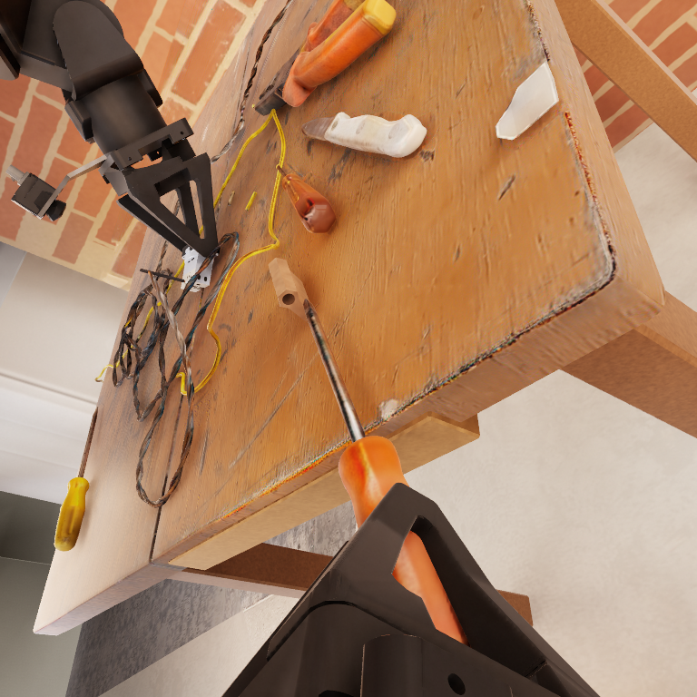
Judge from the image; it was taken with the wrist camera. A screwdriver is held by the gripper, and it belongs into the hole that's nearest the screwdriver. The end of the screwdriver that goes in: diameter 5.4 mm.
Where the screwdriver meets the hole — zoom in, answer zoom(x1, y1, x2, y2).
zoom(260, 240, 360, 340)
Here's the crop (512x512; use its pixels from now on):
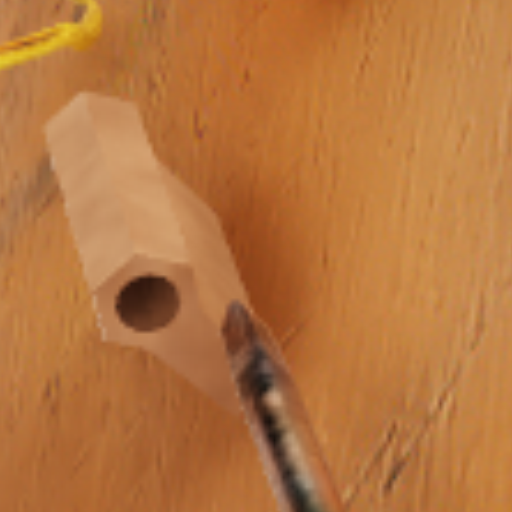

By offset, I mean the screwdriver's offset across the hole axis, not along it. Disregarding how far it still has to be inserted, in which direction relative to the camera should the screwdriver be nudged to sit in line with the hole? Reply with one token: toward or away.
away

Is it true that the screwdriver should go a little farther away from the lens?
Yes

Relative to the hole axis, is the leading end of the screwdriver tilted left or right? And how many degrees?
0 degrees

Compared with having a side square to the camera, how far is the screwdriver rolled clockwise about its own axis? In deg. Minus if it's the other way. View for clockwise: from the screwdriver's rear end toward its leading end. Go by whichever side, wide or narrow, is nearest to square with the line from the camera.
-25

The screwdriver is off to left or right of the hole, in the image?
Right

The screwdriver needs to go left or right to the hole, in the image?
Left

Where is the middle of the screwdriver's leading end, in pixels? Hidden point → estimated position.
(234, 303)

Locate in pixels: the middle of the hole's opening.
(148, 303)

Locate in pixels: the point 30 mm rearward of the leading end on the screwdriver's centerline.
(300, 475)

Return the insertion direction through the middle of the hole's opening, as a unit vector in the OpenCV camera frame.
[-0.24, -0.56, 0.79]

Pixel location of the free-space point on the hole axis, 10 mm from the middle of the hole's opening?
(164, 354)

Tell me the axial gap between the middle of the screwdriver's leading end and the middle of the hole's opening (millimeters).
10.9 mm

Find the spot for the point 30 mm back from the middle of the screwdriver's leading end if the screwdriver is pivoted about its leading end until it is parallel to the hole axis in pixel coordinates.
(296, 471)

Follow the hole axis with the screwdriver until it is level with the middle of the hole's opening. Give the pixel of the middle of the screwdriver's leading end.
(214, 249)

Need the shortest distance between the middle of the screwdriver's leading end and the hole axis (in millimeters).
8.6 mm
